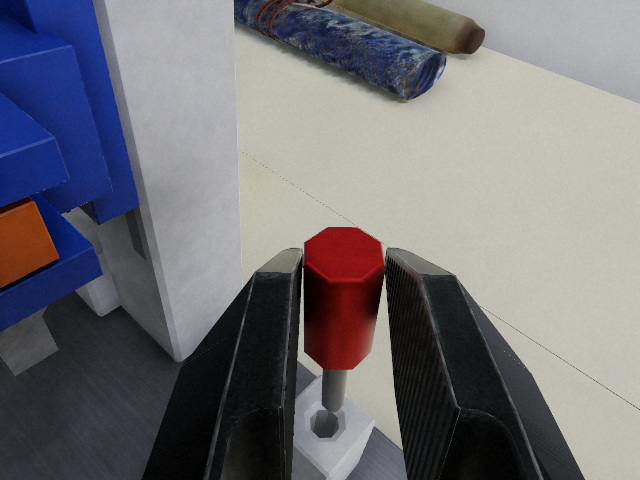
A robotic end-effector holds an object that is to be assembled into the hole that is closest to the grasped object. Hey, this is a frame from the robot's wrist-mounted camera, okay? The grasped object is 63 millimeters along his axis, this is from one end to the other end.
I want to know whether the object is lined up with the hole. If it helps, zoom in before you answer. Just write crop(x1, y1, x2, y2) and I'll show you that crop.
crop(250, 300, 430, 480)
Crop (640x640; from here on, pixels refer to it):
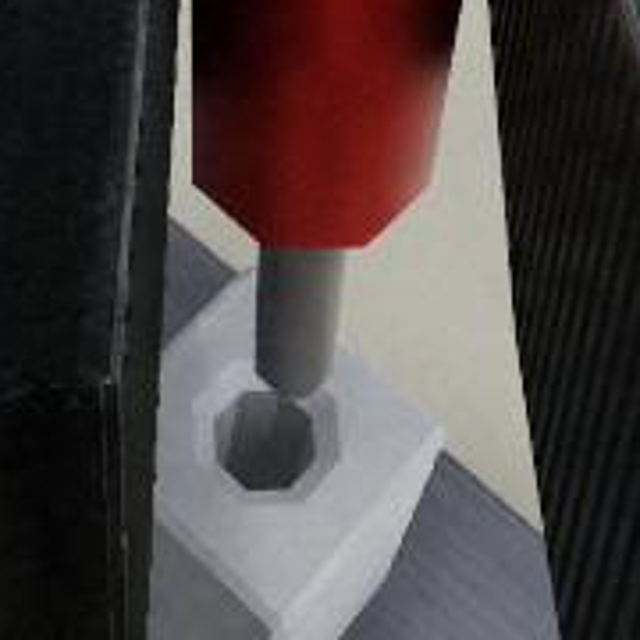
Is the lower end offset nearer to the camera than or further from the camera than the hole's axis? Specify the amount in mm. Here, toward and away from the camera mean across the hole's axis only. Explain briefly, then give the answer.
Lower end at (290, 387), hole at (266, 429)
Gap along the axis ≈ 17.9 mm
Pushed straight in, it lands at (266, 480)
Its miss has a component of 48.6 px nearer to the camera
Scale that way ≈ 11.21 px/mm
Offset = 48.6 / 11.21 = 4.3 mm
Answer: nearer, 4.3 mm
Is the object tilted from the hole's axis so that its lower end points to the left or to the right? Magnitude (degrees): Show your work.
Lower end at (290, 387)
30 mm back along its center line: (307, 177)
If it were straight, that would be at (344, 182)
The difference has a component of 37.0 px to the left
At about 15.22 px/mm, that's 37.0 / 15.22 = 2.4 mm
Its rear end leans asin(2.4 / 30) = 5° that way, so its lower end points to the right
Answer: right, 5°
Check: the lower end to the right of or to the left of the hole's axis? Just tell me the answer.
right
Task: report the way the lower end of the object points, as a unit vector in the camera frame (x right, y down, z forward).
[-0.02, 0.72, 0.69]
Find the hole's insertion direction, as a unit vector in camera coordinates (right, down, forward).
[-0.10, 0.71, 0.69]
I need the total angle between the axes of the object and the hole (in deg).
5°
